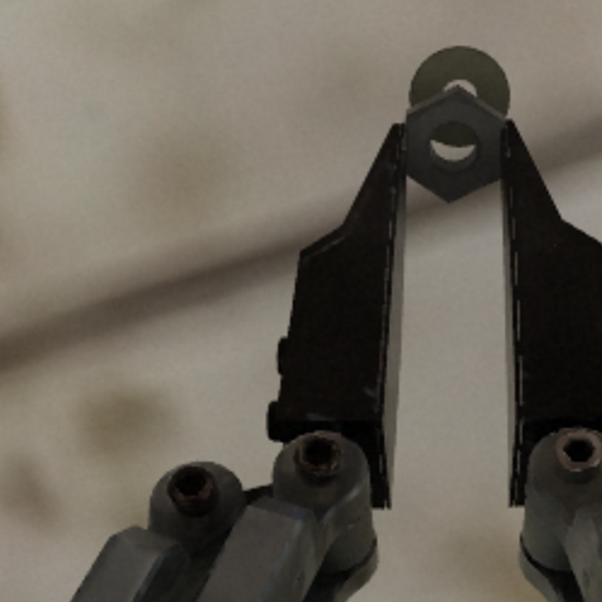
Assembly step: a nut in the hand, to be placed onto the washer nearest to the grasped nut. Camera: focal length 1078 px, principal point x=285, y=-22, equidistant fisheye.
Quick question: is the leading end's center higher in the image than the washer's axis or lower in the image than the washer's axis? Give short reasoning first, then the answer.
Leading end at x=453, y=138, washer at x=459, y=97
Gap along the axis ≈ 1.3 mm
Pushed straight on, it lands at x=453, y=137
Its miss has a component of 39.8 px down in the image
Scale that way ≈ 6.33 px/mm
Offset = 39.8 / 6.33 = 6.3 mm
Answer: Lower
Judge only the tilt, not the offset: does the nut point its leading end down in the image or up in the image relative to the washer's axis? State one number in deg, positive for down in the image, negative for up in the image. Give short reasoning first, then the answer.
Leading end at x=453, y=138
10 mm back along its center line: x=453, y=151
If it were straight, that would be at x=451, y=147
The difference has a component of 4.5 px down in the image
At about 6.73 px/mm, that's 4.5 / 6.73 = 0.7 mm
Its back end leans asin(0.7 / 10) = 4° that way, so its leading end points up in the image
Answer: -4
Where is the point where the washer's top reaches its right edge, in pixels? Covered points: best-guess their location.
x=510, y=97
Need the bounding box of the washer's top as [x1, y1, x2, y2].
[408, 46, 510, 147]
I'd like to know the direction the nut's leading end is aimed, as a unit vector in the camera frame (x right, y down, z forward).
[0.16, -0.06, 0.99]
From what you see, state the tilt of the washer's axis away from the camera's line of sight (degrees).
6
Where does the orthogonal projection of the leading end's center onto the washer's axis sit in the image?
x=459, y=98
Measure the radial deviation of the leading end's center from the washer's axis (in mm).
6.3
